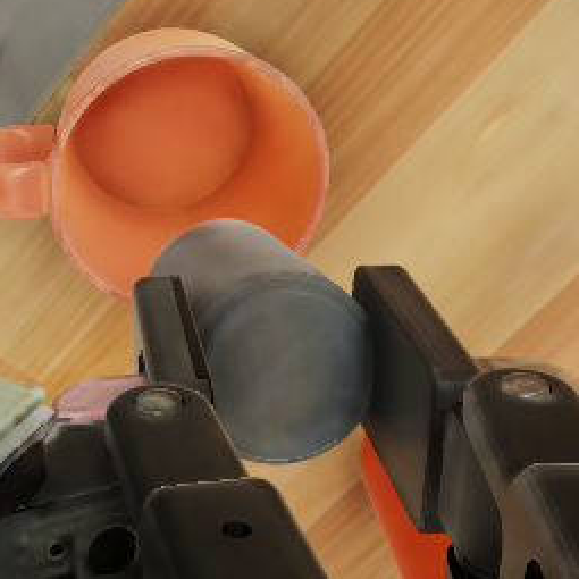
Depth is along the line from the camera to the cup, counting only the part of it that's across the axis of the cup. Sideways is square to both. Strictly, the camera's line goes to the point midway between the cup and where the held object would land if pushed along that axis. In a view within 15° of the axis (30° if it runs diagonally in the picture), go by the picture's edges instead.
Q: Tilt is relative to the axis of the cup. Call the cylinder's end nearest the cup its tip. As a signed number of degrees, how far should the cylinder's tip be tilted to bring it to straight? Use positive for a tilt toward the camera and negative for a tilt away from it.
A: +15°

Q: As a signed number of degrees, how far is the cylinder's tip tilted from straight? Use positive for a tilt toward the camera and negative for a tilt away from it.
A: -15°

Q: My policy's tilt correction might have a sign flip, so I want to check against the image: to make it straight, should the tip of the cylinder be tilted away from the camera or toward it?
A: The tip should be tilted toward the camera.

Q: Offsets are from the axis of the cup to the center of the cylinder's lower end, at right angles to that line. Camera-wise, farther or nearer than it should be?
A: Farther

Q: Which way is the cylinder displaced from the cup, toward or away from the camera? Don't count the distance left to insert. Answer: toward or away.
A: away

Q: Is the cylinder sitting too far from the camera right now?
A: Yes
